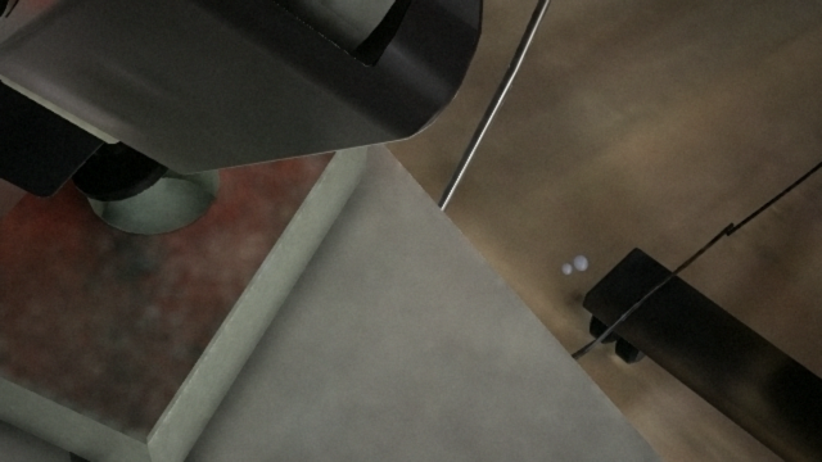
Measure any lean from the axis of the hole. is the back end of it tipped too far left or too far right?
left
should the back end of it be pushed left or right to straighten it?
right
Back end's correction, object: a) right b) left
a
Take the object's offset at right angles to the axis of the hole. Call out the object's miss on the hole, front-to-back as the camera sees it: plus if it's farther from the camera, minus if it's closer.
+3.0 mm
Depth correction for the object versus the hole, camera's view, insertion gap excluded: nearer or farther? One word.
nearer
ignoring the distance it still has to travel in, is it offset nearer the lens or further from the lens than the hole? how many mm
further from the lens, 3.0 mm
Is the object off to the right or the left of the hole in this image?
The left
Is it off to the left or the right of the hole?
left
